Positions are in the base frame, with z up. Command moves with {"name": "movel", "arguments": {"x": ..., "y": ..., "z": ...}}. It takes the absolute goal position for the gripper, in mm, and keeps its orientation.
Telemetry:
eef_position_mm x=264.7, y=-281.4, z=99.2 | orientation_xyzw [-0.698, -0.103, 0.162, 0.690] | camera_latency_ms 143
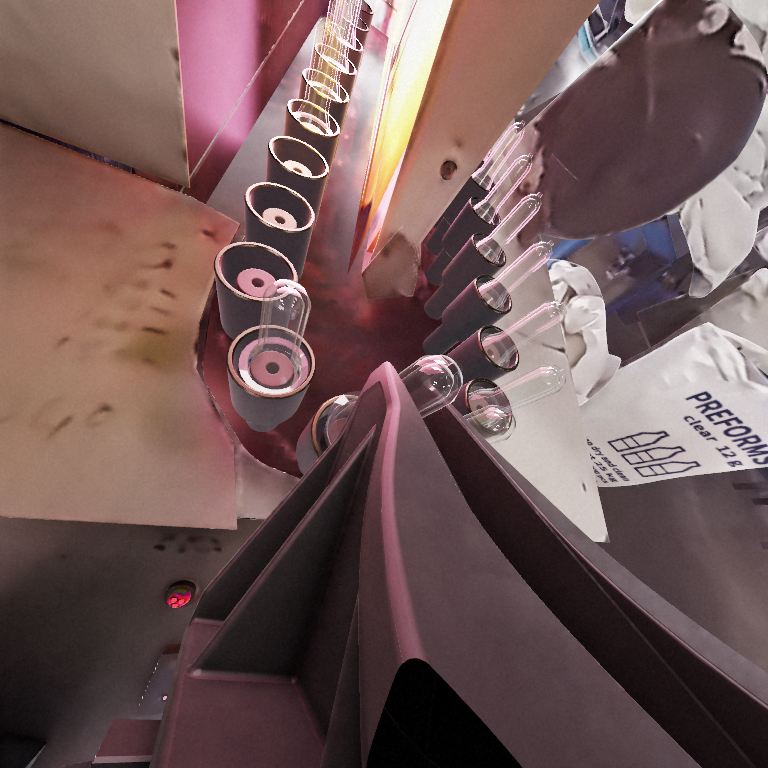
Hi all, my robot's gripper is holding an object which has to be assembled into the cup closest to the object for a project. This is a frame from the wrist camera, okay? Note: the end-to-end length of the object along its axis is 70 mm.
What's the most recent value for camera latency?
143 ms
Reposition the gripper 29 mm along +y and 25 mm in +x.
{"name": "movel", "arguments": {"x": 289.7, "y": -252.4, "z": 99.2}}
